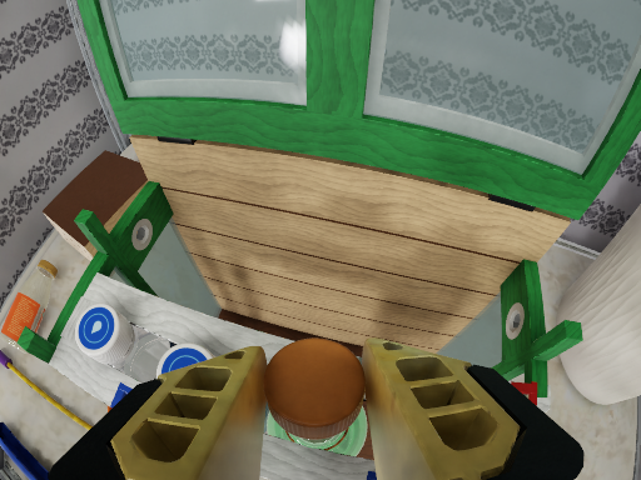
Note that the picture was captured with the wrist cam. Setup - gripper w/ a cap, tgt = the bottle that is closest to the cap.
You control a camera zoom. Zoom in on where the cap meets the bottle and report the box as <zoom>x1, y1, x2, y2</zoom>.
<zoom>250, 310, 410, 470</zoom>
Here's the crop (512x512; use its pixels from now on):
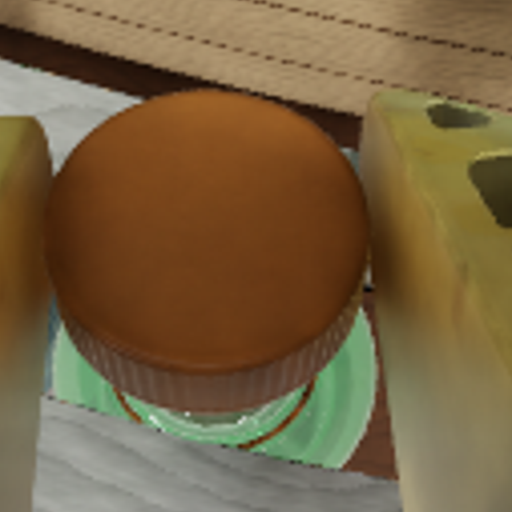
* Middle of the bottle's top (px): [212, 346]
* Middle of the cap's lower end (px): [208, 273]
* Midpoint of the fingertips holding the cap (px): [204, 148]
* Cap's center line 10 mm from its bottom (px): [206, 230]
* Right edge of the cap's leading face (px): [362, 270]
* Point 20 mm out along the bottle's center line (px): [213, 333]
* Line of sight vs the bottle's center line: 4.6°
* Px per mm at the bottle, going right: 7.8

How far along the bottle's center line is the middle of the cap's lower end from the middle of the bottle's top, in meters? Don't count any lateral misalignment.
Can't tell exactly from nearly end-on: probably 0.0260 to 0.0410 m. A side view would settle it.
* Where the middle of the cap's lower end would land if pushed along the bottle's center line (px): [208, 312]

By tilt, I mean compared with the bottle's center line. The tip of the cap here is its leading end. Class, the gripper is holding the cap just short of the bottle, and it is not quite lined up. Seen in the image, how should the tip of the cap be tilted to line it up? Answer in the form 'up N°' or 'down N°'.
up 15.1°

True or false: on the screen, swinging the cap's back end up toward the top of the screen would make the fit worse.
True

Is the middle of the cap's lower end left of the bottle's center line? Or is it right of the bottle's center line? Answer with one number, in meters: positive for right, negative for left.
-0.0005

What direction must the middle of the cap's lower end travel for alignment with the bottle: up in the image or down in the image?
Down

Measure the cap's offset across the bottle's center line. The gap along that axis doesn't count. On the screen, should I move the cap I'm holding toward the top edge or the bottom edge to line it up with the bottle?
bottom
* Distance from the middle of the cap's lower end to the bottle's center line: 0.0047 m
